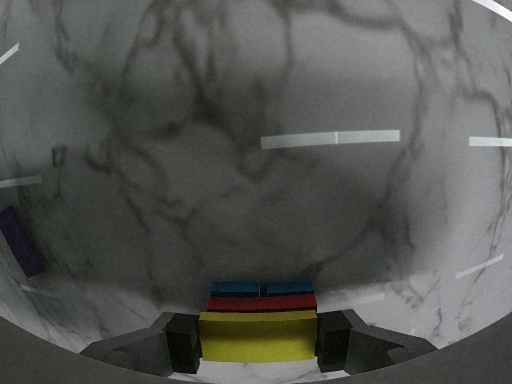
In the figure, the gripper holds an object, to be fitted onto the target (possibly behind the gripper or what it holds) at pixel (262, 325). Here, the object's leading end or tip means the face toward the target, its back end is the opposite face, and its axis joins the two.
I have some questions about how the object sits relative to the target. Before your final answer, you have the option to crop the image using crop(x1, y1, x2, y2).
crop(130, 134, 380, 384)
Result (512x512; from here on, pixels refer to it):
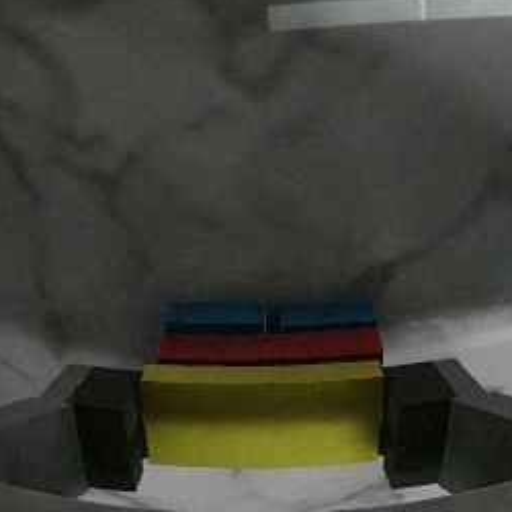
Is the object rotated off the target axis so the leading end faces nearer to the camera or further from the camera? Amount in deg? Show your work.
If it were straight, the object would be seen about 51° from end-on
It's seen about 32° from end-on
Its back end leans 51 - 32 = 19° nearer to the camera, so its leading end points further from the camera
Answer: Further, 19°
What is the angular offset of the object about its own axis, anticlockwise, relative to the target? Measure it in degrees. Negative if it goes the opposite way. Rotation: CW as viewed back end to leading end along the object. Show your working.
Across its leading end, its midline runs from (149, 406) to (376, 402)
Matched to the target, that would run from (149, 407) to (376, 401)
So it's rolled about 1° clockwise
Answer: -1
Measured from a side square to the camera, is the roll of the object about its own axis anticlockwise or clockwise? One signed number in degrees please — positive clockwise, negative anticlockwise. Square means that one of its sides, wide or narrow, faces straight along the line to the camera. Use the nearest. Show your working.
Across its leading end, its midline runs from (149, 406) to (376, 402)
Square to the camera, that would run from (149, 404) to (376, 404)
So it's rolled about 1° anticlockwise
Answer: -1
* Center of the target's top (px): (271, 392)
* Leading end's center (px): (262, 409)
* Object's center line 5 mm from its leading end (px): (262, 423)
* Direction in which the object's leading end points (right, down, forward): [0.01, 0.03, 1.00]
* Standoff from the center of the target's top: 5.0 mm
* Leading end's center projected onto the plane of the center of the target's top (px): (262, 390)
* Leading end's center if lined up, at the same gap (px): (271, 410)
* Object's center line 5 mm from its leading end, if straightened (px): (262, 429)
